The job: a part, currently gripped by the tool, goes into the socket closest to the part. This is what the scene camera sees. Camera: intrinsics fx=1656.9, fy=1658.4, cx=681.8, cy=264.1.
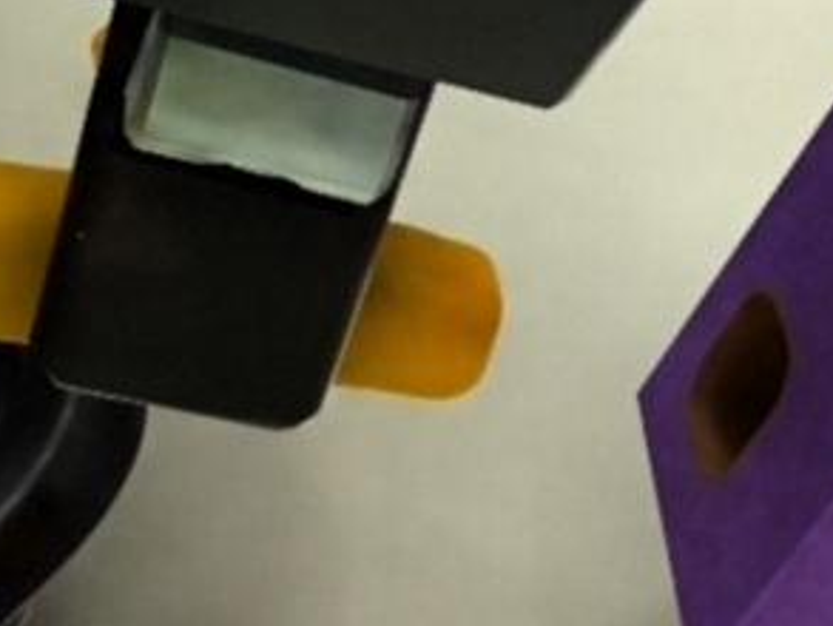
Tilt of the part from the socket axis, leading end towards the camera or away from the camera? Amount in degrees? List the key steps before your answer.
If it were straight, the part would be seen about 73° from end-on
It's seen about 81° from end-on
Its rear end leans 81 - 73 = 8° away from the camera, so its leading end points towards the camera
Answer: 8 deg towards
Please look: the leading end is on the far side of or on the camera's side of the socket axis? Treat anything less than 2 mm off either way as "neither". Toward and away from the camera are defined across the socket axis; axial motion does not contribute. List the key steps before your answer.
Leading end at (494, 325), socket at (737, 382)
Gap along the axis ≈ 20.7 mm
Pushed straight in, it lands at (706, 406)
Its miss has a component of 20.6 px away from the camera
Scale that way ≈ 4.99 px/mm
Offset = 20.6 / 4.99 = 4.1 mm
Answer: far side
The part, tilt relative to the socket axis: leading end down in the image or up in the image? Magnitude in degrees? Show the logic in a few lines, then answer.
Leading end at (494, 325)
30 mm back along its center line: (117, 267)
If it were straight, that would be at (139, 190)
The difference has a component of 81.4 px down in the image
At about 13.08 px/mm, that's 81.4 / 13.08 = 6.2 mm
Its rear end leans asin(6.2 / 30) = 12° that way, so its leading end points up in the image
Answer: 12 deg up
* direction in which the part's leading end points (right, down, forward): [0.95, 0.16, 0.26]
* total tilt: 14 deg
